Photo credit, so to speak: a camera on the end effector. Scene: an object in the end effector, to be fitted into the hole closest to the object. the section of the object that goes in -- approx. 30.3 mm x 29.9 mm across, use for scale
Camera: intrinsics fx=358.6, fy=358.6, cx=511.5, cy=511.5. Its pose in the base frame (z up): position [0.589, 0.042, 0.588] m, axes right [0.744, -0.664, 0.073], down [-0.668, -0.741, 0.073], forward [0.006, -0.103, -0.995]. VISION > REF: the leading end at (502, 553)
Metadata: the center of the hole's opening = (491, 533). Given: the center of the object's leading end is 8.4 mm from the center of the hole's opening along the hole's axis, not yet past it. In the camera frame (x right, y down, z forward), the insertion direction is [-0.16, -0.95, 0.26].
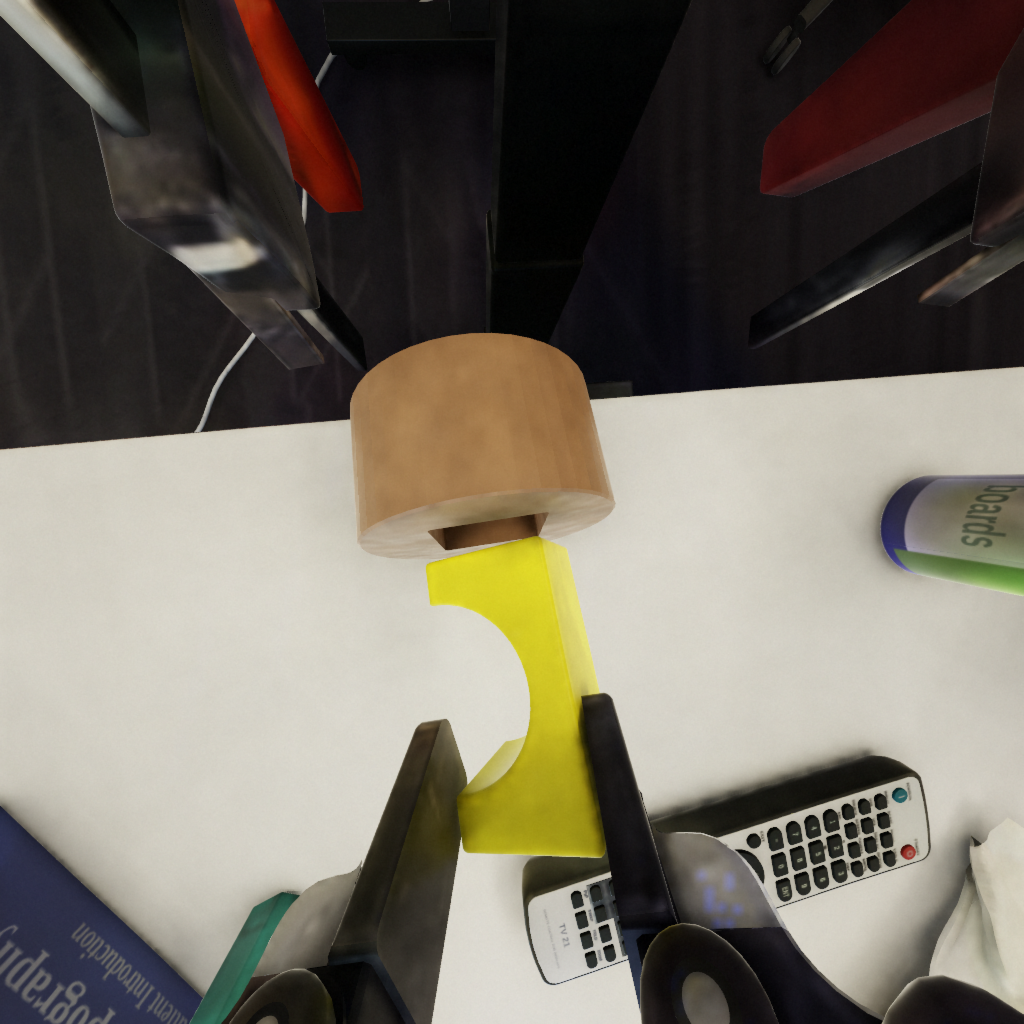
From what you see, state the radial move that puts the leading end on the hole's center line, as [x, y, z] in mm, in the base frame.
[-4.1, -2.3, -11.8]

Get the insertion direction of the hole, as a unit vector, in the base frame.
[0.52, 0.79, -0.34]

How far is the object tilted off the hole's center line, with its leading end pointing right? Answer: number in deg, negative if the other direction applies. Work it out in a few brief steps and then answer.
Leading end at (502, 553)
50 mm back along its center line: (539, 764)
If it were straight, that would be at (535, 765)
The difference has a component of 3.6 px right
At about 4.32 px/mm, that's 3.6 / 4.32 = 0.8 mm
Its rear end leans asin(0.8 / 50) = 1° that way, so its leading end points left
Answer: -1

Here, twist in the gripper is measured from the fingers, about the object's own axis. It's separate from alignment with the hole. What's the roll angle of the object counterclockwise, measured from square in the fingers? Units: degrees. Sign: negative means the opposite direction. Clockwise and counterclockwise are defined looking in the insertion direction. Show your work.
Across its leading end, its midline runs from (453, 564) to (555, 540)
Square in the fingers, that would run from (449, 564) to (556, 542)
So it's rolled about 12° counterclockwise
Answer: 12

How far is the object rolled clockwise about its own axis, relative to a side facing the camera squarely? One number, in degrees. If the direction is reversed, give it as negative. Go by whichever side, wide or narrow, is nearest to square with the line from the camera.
-21

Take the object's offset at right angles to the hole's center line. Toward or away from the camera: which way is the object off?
Toward the camera

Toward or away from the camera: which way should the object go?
Away from the camera

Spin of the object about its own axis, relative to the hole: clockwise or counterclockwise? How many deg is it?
22° counterclockwise

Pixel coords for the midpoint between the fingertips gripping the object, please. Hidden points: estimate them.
(519, 735)

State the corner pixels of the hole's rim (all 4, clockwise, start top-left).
(426, 530), (550, 511), (538, 536), (446, 551)

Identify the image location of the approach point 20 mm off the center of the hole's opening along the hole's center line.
(501, 600)

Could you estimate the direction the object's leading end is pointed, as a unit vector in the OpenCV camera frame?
[-0.18, -0.95, 0.24]

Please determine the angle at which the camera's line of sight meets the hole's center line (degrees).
78

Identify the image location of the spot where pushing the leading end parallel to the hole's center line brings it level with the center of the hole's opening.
(497, 523)

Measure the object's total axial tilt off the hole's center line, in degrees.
1

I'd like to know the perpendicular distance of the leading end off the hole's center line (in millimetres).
12.7
